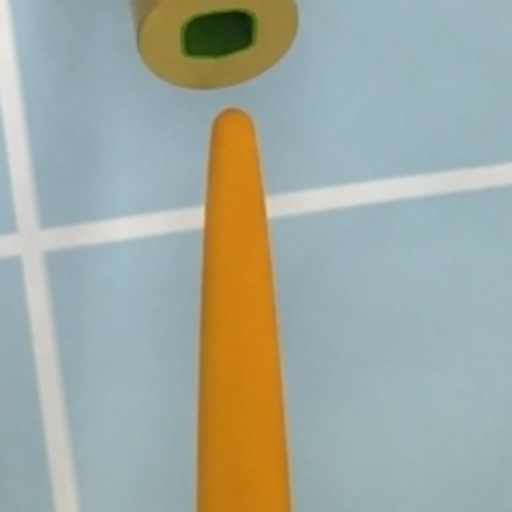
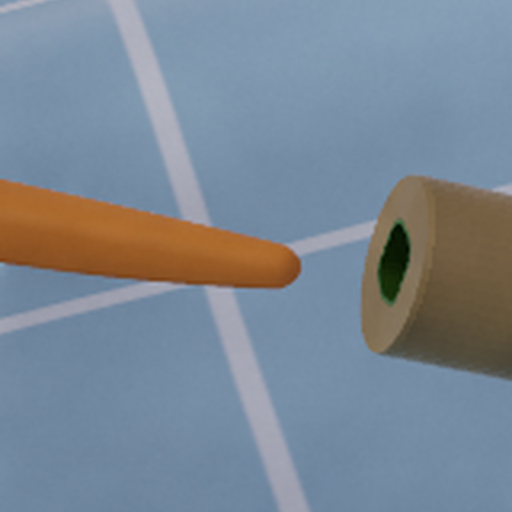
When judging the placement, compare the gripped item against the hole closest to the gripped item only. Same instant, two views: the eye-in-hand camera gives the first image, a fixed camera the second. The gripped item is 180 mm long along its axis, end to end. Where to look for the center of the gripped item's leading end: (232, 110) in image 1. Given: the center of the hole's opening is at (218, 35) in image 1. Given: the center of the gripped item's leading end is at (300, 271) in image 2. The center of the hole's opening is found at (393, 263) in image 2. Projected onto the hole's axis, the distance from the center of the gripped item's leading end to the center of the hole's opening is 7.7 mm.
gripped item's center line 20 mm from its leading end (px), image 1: (237, 294)
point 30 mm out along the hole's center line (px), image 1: (284, 283)
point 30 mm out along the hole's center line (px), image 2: (61, 194)
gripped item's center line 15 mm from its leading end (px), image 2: (128, 240)
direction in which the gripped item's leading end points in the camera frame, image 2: [0.95, 0.18, 0.25]
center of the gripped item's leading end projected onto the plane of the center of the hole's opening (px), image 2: (384, 288)
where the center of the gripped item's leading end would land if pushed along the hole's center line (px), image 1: (217, 52)

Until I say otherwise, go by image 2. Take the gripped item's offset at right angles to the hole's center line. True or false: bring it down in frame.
False

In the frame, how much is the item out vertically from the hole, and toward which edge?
2.3 mm, toward the bottom edge

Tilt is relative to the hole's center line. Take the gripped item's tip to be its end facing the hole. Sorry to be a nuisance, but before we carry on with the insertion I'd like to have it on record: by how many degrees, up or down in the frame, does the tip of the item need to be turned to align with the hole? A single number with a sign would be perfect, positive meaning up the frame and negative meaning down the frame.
-2°

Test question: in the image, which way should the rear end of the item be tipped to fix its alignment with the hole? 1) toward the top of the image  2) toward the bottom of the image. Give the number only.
1

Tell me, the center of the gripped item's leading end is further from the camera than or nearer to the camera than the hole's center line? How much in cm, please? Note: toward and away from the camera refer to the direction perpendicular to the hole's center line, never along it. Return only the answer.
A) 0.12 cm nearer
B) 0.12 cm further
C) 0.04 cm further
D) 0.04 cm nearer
B

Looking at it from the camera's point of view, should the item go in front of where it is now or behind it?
front

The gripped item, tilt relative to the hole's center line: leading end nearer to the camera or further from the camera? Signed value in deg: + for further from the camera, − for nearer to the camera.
-12
